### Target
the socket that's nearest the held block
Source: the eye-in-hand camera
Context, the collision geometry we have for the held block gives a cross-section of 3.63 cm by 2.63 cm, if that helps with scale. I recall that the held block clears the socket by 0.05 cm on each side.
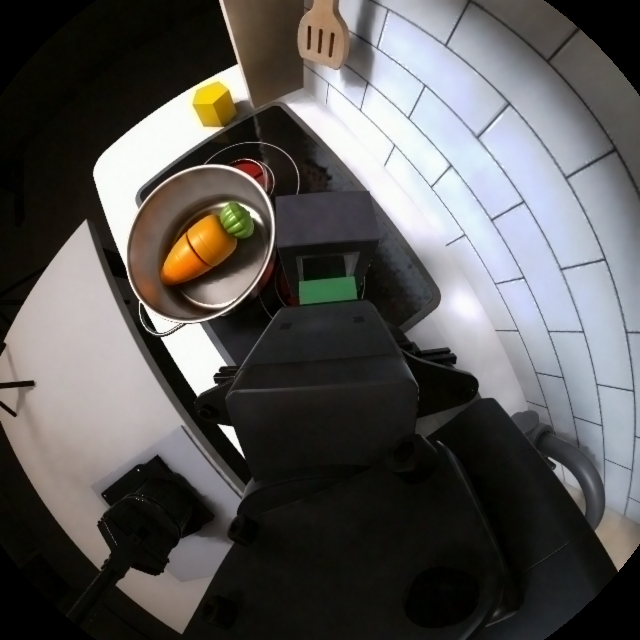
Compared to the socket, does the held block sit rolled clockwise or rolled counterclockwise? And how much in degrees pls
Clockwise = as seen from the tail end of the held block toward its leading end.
Counterclockwise, 4.8°
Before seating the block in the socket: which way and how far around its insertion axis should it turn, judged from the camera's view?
clockwise 4.8°
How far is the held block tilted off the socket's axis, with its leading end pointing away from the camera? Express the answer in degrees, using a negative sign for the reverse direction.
9.1
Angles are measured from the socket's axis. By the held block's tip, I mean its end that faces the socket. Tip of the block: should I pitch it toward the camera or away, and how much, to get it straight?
Toward, 9.1°
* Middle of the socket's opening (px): [326, 271]
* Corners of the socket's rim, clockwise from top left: [300, 258], [354, 254], [347, 281], [304, 285]
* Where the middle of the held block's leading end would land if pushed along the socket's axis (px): [325, 268]
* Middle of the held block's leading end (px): [329, 296]
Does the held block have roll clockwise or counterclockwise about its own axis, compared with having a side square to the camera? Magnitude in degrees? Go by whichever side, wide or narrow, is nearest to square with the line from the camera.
Counterclockwise, 1.2°
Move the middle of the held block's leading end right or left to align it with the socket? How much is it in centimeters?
Right, 0.03 cm
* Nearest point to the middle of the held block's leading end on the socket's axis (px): [329, 298]
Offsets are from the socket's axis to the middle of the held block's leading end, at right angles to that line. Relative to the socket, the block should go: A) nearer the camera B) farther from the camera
B
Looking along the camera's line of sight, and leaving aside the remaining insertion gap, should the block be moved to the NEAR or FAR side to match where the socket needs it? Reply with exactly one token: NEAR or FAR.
FAR
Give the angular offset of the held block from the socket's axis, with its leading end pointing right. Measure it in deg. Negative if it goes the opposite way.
1.4
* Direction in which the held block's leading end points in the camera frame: [-0.06, -0.92, 0.38]
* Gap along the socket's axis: 1.62 cm
